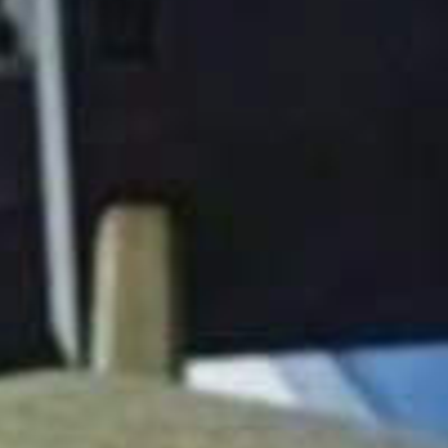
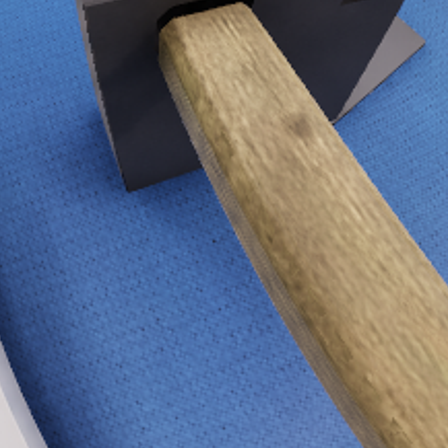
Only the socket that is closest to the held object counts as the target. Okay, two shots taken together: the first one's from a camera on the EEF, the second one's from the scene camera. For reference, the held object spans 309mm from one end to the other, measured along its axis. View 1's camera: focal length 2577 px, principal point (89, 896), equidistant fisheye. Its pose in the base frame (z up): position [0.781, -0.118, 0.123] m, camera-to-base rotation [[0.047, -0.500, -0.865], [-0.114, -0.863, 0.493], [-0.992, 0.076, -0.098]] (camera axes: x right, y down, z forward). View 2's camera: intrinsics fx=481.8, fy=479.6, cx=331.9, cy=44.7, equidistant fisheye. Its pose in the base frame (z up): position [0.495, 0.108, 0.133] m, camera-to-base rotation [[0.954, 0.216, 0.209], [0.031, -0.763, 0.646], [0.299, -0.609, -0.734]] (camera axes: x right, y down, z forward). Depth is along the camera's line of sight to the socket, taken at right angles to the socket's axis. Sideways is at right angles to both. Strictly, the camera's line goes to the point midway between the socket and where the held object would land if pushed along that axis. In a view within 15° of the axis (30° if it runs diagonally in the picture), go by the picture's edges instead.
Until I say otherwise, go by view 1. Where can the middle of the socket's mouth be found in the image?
(141, 247)
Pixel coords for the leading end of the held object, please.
(144, 254)
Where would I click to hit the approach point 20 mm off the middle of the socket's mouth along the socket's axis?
(160, 277)
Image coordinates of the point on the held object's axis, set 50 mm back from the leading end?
(144, 342)
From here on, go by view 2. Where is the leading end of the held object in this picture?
(202, 33)
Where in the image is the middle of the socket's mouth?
(203, 23)
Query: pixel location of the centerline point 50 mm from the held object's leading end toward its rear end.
(360, 298)
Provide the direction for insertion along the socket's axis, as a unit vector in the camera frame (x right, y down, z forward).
[-0.48, -0.76, 0.44]
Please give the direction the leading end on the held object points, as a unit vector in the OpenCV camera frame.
[-0.51, -0.67, 0.54]
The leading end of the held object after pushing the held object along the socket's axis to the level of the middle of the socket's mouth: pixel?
(199, 25)
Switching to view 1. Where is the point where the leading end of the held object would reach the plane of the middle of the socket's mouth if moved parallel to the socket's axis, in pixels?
(142, 252)
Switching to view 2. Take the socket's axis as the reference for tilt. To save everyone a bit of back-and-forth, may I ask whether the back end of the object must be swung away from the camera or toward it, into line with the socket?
Away
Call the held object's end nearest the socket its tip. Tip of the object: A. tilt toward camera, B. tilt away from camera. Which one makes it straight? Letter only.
A
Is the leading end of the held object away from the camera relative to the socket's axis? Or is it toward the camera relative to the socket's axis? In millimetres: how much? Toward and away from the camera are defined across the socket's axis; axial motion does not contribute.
toward, 0.1 mm
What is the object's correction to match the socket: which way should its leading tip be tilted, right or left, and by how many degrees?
Right, 3 degrees
